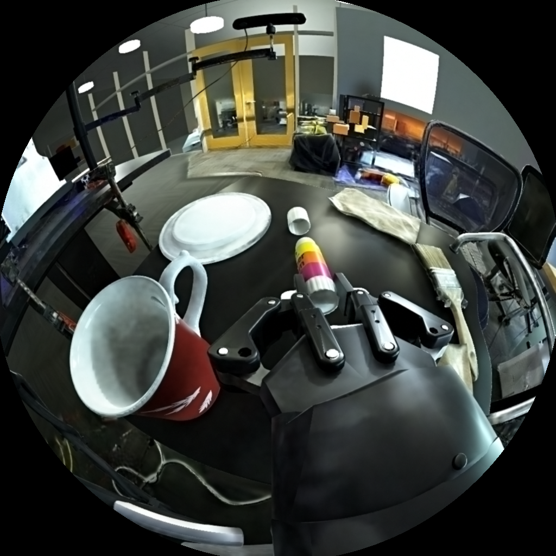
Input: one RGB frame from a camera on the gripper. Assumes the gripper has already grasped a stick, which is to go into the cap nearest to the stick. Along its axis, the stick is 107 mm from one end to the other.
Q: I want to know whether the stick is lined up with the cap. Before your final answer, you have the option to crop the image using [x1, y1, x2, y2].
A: [230, 170, 380, 320]
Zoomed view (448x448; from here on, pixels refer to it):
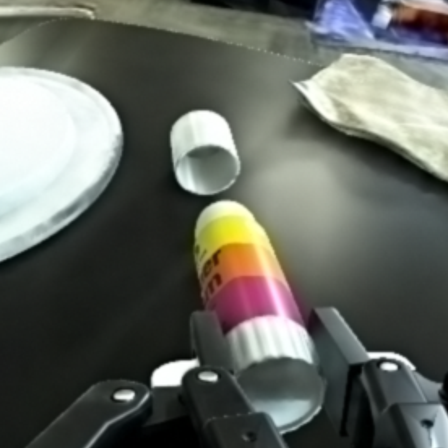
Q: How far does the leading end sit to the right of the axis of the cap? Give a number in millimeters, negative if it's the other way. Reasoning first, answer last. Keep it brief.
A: Leading end at (224, 226), cap at (207, 169)
Gap along the axis ≈ 36.3 mm
Pushed straight in, it lands at (213, 174)
Its miss has a component of 5.0 px to the right
Scale that way ≈ 2.15 px/mm
Offset = 5.0 / 2.15 = 2.3 mm
So: 2.3
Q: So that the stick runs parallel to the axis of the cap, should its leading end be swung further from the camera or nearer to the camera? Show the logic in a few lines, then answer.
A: Leading end at (224, 226)
50 mm back along its center line: (243, 288)
If it were straight, that would be at (242, 318)
The difference has a component of 25.3 px nearer to the camera
At about 1.76 px/mm, that's 25.3 / 1.76 = 14.4 mm
Its rear end leans asin(14.4 / 50) = 17° that way, so its leading end points further from the camera
So: nearer
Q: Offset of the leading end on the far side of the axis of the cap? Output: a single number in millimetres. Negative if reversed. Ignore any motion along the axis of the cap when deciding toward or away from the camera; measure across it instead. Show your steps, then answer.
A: Leading end at (224, 226), cap at (207, 169)
Gap along the axis ≈ 36.3 mm
Pushed straight in, it lands at (213, 174)
Its miss has a component of 5.6 px further from the camera
Scale that way ≈ 1.69 px/mm
Offset = 5.6 / 1.69 = 3.3 mm
So: 3.3
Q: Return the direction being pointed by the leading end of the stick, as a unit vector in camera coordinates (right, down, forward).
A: [-0.02, -0.57, 0.82]
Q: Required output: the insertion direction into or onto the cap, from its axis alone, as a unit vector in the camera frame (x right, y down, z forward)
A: [-0.04, -0.78, 0.62]
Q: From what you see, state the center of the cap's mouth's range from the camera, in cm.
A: 27.4 cm
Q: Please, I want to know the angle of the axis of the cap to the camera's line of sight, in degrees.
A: 38
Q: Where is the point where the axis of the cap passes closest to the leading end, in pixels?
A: (217, 221)
